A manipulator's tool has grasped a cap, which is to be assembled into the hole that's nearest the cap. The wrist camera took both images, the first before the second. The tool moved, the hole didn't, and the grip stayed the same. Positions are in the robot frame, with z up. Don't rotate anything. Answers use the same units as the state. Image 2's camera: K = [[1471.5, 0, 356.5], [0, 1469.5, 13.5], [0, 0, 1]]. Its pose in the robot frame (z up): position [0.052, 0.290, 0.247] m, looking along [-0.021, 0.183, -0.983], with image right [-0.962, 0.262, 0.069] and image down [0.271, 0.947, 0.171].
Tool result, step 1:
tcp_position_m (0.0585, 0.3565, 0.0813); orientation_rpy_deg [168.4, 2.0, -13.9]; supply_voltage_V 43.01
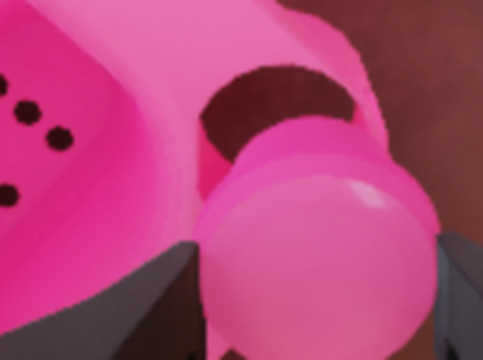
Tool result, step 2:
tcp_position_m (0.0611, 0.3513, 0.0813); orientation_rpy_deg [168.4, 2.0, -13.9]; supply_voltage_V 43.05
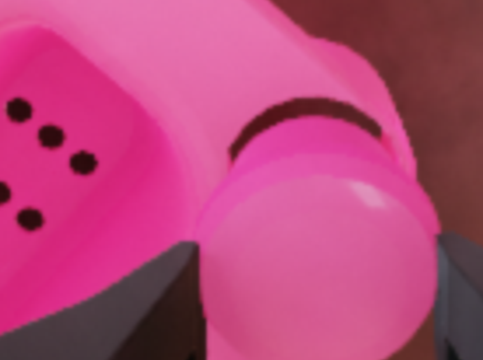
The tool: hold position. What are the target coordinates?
(0.0611, 0.3513, 0.0813)
